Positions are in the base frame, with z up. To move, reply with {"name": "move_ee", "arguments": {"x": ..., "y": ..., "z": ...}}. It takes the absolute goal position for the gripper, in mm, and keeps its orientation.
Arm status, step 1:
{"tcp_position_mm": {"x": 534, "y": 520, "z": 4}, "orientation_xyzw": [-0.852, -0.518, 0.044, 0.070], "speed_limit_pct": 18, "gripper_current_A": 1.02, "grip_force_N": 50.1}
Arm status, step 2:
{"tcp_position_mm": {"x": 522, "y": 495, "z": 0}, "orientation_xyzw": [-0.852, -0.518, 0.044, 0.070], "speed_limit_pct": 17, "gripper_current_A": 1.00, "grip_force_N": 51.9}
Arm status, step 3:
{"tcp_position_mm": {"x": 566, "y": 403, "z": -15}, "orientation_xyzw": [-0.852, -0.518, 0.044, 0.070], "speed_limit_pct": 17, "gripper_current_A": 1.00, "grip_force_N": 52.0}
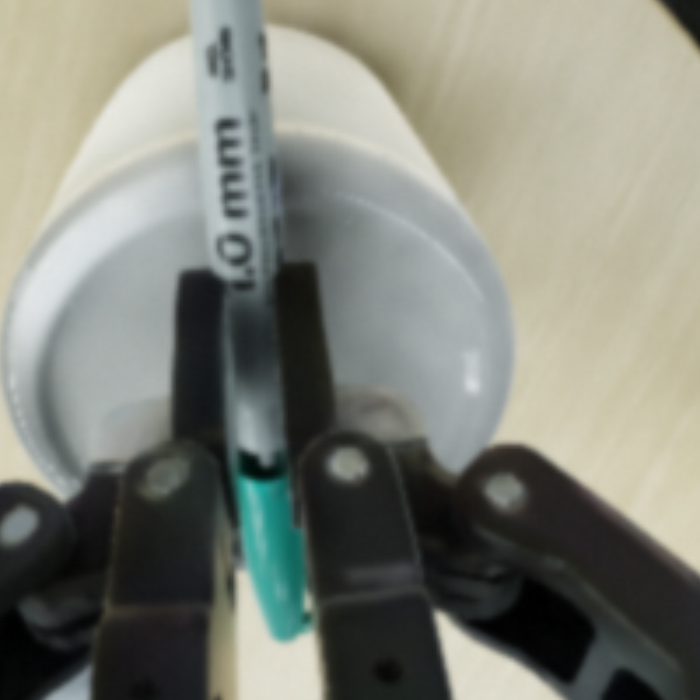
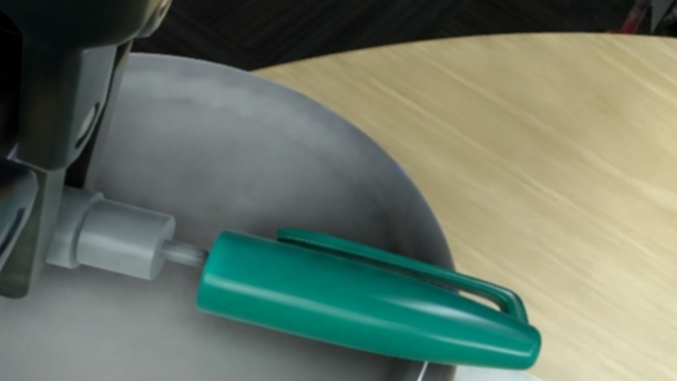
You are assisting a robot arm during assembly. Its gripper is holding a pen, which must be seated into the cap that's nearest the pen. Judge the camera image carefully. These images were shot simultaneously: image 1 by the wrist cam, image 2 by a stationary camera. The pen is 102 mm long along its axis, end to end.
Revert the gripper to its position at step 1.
{"name": "move_ee", "arguments": {"x": 534, "y": 520, "z": 4}}
